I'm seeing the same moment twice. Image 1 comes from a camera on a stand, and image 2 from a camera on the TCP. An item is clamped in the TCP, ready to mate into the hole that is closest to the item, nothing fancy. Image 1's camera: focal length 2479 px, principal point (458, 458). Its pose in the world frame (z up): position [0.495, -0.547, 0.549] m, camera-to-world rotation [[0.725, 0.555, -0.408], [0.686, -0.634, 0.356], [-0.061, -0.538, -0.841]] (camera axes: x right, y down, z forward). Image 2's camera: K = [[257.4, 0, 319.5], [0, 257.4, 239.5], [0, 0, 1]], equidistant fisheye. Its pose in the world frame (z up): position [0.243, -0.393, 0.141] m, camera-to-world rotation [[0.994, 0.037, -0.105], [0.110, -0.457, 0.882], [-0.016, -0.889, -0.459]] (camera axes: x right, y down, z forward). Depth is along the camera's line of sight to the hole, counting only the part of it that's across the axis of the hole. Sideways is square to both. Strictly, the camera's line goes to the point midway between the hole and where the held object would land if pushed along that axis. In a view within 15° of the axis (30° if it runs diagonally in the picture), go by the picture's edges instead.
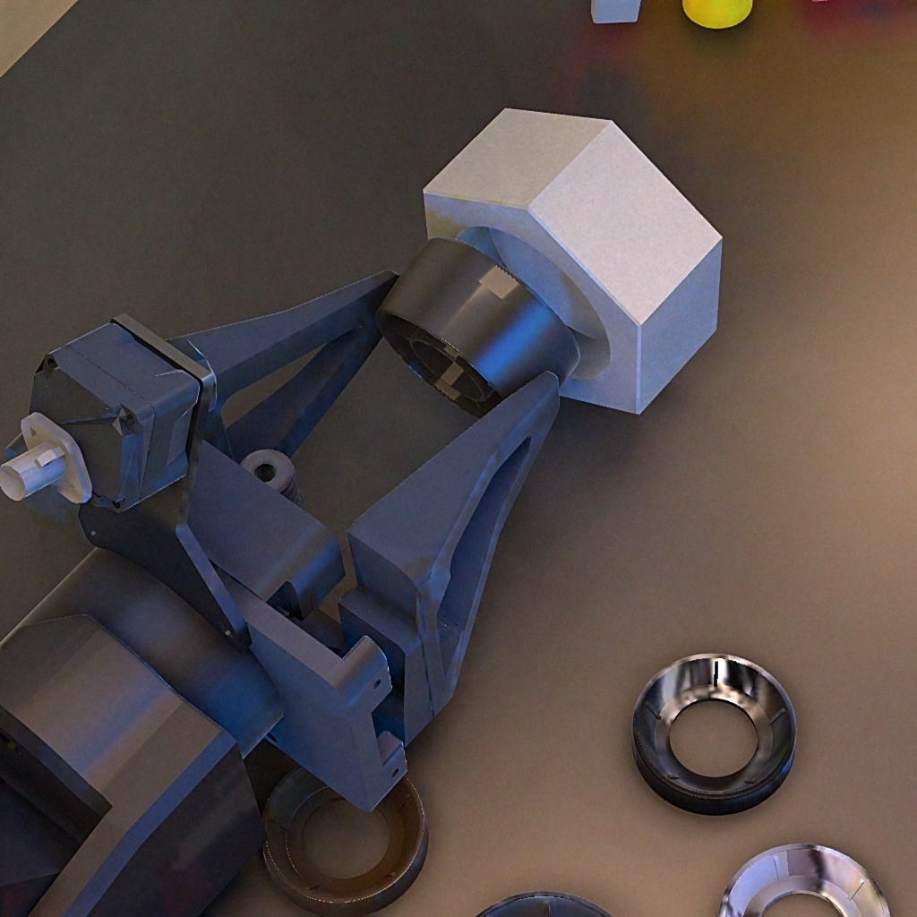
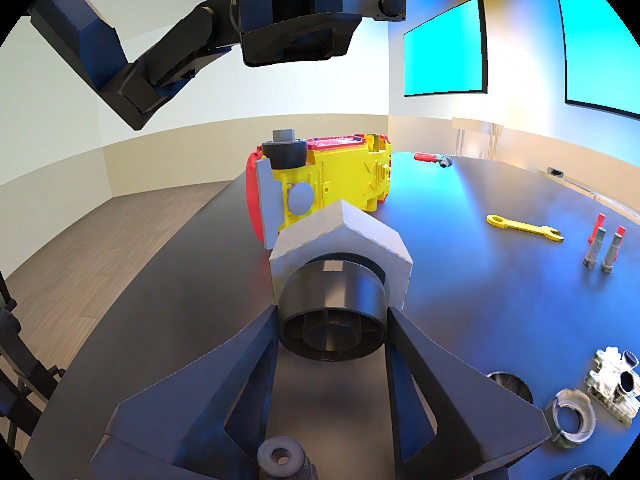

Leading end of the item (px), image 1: (504, 300)
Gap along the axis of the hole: 5.1 mm
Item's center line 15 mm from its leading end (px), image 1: (466, 346)
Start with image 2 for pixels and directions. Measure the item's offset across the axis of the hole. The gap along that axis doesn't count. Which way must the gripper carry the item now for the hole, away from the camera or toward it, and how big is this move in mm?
Away from the camera, 4.3 mm.
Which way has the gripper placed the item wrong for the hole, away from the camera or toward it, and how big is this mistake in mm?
Toward the camera, 4.3 mm.
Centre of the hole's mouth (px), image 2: (340, 296)
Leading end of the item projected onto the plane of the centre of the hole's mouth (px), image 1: (517, 286)
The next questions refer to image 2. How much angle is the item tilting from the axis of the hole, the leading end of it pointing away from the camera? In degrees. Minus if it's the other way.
-11
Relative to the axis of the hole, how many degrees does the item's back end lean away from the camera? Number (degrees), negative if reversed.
11
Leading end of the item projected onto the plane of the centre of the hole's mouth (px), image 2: (332, 289)
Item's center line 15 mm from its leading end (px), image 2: (332, 323)
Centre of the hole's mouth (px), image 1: (530, 304)
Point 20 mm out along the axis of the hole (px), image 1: (478, 358)
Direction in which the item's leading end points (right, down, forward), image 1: [0.62, -0.76, 0.21]
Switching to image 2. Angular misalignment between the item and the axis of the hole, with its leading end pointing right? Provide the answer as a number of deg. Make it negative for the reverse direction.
1
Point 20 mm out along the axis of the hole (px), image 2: (341, 325)
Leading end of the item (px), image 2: (332, 296)
